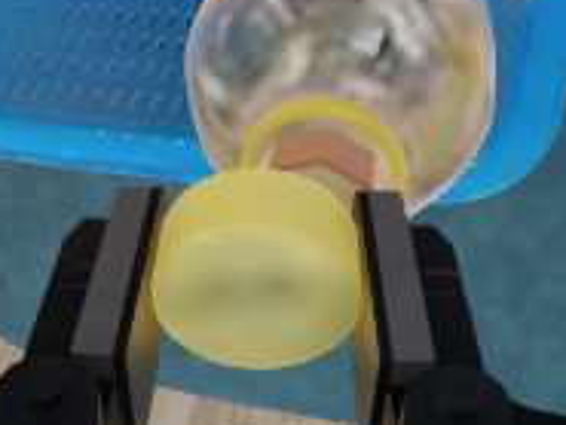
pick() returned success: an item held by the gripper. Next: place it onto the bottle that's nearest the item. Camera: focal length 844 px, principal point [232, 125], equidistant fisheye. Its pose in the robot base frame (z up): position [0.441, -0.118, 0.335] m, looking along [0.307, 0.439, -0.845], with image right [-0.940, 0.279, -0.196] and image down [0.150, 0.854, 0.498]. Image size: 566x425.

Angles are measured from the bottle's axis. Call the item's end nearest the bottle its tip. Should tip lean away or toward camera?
away

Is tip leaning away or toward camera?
toward

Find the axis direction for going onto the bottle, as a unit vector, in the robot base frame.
[0.00, 0.00, -1.00]

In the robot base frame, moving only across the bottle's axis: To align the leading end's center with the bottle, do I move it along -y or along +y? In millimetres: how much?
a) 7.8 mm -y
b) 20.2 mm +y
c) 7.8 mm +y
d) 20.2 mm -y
c

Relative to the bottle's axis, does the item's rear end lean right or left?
right

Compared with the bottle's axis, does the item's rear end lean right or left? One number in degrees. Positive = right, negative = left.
8

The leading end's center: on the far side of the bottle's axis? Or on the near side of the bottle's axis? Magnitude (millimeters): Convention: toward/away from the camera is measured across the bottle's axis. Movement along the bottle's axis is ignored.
5.1 mm to the near side

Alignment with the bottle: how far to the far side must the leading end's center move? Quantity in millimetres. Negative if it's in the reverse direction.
5.1

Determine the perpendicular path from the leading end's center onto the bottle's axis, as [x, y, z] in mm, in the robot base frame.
[-4.6, 7.8, 0.0]

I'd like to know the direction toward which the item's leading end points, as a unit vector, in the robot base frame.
[0.10, -0.13, -0.99]

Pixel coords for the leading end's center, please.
[259, 240]

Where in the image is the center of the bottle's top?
[313, 218]

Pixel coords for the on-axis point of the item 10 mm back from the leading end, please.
[256, 289]

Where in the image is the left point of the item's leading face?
[162, 226]

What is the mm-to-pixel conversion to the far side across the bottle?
4.8

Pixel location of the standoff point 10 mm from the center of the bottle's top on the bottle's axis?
[305, 255]

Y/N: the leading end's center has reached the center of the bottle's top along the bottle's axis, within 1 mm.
no

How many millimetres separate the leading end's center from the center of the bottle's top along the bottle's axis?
15.2 mm

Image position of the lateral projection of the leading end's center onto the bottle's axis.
[301, 276]

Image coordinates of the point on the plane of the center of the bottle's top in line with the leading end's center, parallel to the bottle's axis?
[275, 183]

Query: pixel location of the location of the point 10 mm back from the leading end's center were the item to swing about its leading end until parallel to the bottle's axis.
[247, 283]
